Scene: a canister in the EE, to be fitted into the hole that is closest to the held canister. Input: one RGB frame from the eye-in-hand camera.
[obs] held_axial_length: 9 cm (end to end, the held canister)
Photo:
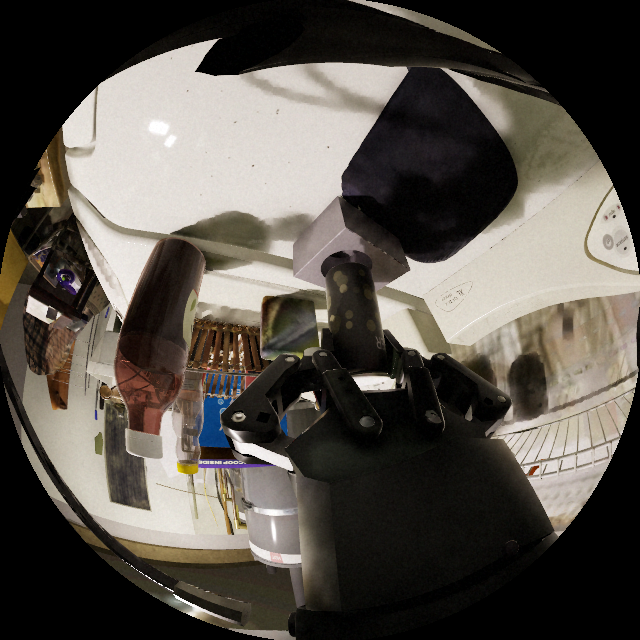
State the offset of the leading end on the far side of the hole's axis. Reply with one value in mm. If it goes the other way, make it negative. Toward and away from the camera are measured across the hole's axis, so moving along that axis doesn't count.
2.2
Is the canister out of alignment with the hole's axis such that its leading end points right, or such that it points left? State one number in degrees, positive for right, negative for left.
1
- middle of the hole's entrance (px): (346, 268)
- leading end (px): (348, 275)
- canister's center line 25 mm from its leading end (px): (352, 301)
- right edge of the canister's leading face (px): (371, 272)
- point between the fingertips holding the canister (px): (354, 338)
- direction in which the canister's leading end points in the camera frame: [-0.07, -0.91, 0.41]
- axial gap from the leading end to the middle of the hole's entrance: 7.1 mm
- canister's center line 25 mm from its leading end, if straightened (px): (352, 300)
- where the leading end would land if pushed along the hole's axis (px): (347, 269)
